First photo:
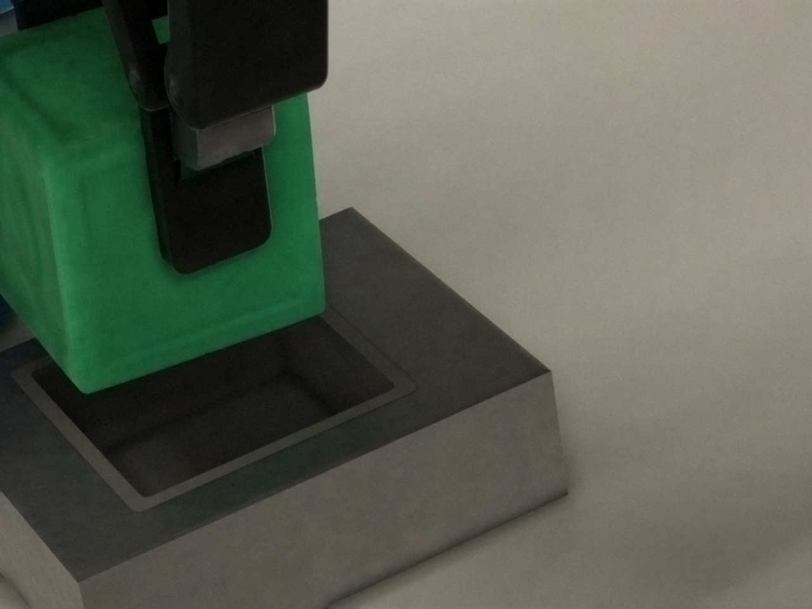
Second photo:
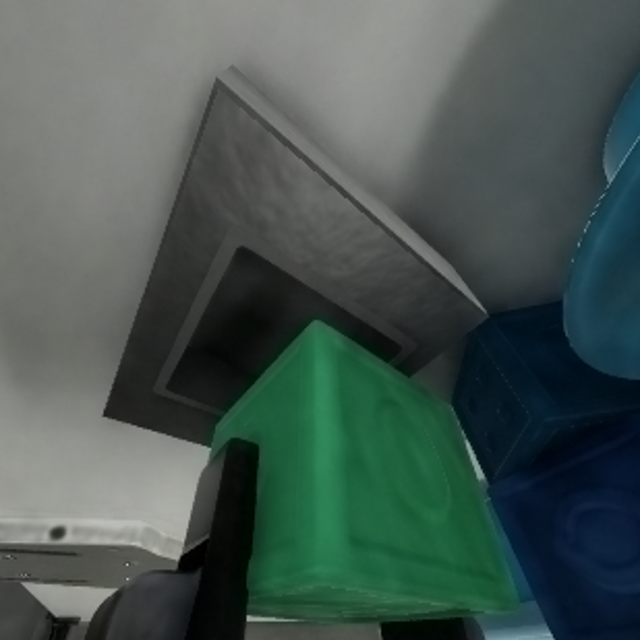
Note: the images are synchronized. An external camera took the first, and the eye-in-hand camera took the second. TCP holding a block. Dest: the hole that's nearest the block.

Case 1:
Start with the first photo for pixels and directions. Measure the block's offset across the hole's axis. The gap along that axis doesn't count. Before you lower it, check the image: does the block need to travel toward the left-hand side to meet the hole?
No

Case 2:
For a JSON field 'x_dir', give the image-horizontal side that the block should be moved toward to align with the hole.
right

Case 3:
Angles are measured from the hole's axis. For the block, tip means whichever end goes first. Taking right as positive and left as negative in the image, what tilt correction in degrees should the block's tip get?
4°

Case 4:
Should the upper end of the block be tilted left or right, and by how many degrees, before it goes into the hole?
Left, 4 degrees

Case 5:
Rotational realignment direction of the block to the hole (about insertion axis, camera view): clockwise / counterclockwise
counterclockwise

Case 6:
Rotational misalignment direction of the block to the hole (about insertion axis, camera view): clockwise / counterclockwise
clockwise

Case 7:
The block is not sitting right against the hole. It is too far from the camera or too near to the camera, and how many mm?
Too far from the camera, by 15.4 mm.
